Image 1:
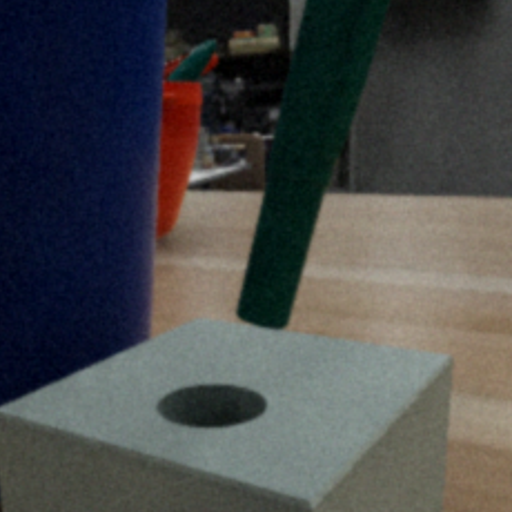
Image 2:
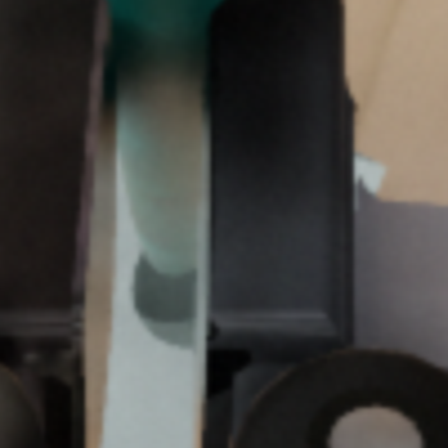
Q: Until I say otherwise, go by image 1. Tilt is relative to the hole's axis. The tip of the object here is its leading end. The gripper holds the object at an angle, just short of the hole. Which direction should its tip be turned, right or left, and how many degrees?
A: Right, 15 degrees
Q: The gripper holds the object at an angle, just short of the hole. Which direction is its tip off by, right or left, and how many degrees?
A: Left, 15 degrees
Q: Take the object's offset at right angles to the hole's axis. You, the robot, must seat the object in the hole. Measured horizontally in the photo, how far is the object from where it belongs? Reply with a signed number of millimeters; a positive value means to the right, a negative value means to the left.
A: +5.7 mm
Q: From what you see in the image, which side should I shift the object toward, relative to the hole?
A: The left
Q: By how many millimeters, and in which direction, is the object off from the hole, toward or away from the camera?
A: 2.3 mm away from the camera
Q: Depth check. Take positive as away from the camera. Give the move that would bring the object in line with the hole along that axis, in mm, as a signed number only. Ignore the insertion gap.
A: -2.3
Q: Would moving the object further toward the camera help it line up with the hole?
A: Yes
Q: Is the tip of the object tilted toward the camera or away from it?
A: toward
